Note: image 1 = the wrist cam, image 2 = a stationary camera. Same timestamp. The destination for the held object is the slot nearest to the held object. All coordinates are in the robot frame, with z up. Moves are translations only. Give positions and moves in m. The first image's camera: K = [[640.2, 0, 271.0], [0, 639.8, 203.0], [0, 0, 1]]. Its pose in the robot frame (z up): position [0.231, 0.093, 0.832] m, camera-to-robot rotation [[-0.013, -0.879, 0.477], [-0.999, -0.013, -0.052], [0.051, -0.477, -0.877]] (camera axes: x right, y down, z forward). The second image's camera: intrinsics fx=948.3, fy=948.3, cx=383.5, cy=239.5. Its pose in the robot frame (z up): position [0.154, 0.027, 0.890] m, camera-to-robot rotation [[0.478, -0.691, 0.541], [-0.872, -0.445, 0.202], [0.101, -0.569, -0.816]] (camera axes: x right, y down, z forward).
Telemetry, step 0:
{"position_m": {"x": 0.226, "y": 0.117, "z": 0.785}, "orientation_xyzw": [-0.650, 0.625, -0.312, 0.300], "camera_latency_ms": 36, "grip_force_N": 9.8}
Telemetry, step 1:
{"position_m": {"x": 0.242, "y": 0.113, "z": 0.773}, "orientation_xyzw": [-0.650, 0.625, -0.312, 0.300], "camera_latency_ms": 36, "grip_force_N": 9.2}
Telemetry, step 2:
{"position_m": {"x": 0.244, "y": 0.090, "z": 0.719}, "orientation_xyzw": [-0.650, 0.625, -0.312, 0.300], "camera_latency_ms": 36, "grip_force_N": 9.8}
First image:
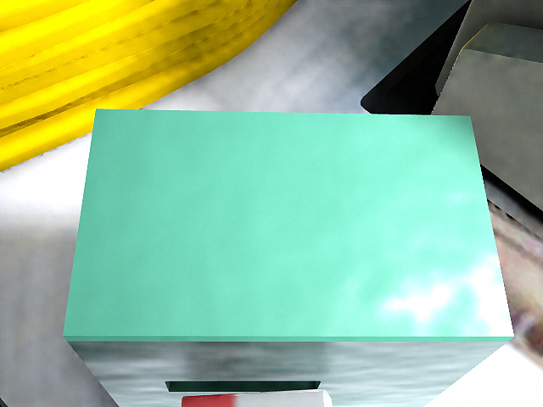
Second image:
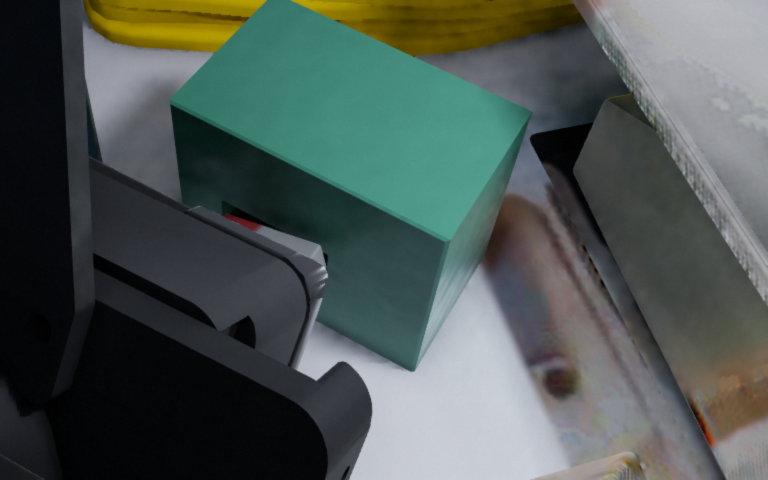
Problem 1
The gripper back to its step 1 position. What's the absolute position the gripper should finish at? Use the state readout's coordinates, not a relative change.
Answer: {"x": 0.242, "y": 0.113, "z": 0.773}
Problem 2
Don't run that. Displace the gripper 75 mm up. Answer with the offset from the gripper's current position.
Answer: {"x": 0.000, "y": 0.000, "z": 0.075}
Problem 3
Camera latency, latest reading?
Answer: 36 ms
